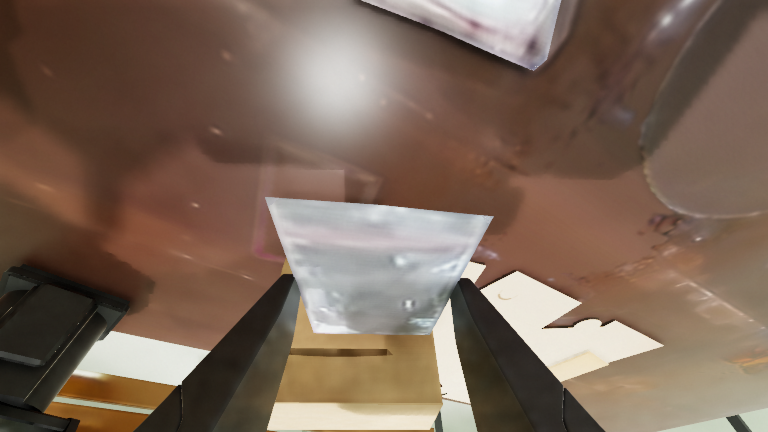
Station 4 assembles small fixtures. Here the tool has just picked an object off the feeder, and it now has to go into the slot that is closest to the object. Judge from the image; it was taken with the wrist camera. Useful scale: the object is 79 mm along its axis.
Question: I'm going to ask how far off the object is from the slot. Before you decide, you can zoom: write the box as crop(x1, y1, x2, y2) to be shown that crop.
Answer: crop(250, 100, 580, 430)
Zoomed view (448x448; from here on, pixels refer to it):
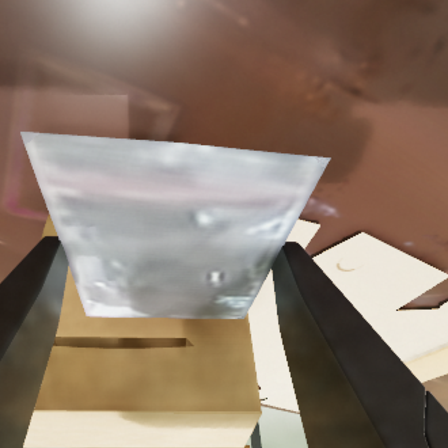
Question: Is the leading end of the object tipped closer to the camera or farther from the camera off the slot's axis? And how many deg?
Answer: 7 degrees farther
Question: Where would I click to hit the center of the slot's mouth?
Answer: [118, 342]
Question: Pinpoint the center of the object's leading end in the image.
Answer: [166, 316]
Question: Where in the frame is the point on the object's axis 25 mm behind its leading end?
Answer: [167, 282]
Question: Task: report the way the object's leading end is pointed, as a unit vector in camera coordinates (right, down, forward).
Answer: [-0.04, 0.66, 0.75]
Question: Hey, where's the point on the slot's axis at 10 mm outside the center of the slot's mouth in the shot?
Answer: [116, 329]
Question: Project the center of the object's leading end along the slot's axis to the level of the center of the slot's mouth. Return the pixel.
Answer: [165, 340]
